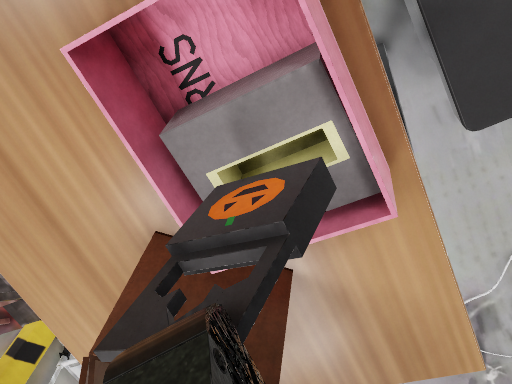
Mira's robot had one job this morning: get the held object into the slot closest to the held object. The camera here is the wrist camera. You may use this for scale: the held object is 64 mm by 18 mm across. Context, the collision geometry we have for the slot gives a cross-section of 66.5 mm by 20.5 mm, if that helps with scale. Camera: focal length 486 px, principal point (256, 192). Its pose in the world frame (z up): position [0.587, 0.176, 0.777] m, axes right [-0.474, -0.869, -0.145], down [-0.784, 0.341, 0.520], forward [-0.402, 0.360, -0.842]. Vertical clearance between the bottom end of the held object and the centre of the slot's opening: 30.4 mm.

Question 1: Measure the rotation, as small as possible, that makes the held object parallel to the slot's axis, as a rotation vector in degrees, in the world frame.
[14, -4, 0]
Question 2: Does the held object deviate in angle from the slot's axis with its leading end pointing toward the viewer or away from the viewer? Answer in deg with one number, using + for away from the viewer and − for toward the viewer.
-5.6
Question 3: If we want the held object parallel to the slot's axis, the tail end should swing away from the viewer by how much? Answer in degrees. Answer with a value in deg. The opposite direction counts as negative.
-5.6
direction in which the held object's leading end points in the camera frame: [0.39, -0.53, 0.76]
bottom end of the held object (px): (273, 187)
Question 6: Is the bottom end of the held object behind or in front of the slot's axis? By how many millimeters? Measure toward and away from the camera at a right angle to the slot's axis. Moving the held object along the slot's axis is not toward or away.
in front, 4.9 mm
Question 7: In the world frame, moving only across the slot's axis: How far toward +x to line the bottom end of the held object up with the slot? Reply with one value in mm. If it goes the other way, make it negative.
-3.0
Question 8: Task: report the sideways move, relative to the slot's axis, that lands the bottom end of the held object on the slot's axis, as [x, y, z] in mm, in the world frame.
[-3.0, 4.1, 0.0]
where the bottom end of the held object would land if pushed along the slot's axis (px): (279, 159)
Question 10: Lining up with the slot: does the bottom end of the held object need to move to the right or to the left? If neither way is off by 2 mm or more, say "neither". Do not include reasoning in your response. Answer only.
neither
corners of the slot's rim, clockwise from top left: (216, 172), (322, 127), (337, 159), (233, 200)
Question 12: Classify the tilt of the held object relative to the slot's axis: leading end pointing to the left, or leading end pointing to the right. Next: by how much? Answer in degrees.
right, 13.7°
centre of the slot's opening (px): (275, 166)
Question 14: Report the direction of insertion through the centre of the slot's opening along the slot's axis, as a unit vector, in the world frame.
[0.00, 0.00, -1.00]
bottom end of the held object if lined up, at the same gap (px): (268, 194)
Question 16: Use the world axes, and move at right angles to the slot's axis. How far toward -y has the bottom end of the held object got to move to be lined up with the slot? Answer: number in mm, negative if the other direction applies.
-4.1
